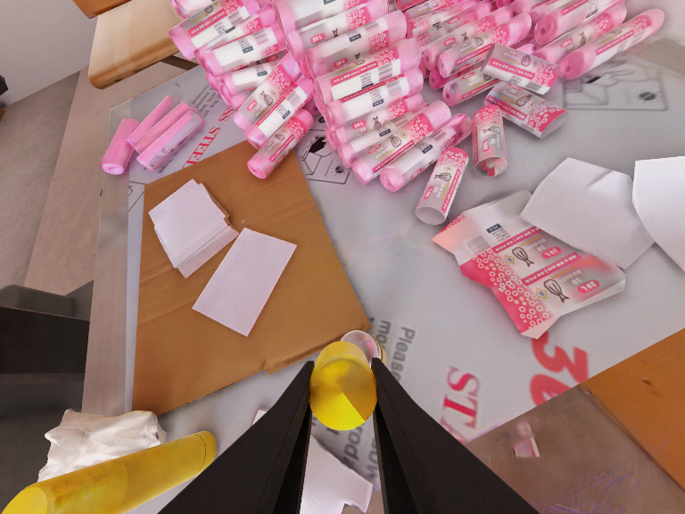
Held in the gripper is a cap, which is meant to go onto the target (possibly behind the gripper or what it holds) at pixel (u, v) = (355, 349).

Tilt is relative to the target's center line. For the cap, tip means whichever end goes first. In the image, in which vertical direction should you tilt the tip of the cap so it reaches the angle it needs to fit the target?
Down

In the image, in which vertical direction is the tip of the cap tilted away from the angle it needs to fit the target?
Up

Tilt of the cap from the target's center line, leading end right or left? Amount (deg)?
Left, 12°

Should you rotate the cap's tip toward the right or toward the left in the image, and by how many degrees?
Toward the right, 12°

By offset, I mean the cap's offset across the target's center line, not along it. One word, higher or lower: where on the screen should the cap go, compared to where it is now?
higher

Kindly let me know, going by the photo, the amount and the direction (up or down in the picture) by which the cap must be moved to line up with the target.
Up, 9 mm

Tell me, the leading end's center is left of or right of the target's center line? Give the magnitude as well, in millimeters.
Left, 6 mm

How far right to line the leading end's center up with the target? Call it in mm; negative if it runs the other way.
+6
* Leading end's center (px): [342, 368]
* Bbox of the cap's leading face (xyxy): [315, 341, 368, 397]
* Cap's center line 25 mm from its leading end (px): [342, 388]
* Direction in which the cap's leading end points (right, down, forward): [-0.01, 0.16, 0.99]
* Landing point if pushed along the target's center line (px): [344, 369]
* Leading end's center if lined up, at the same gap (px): [354, 349]
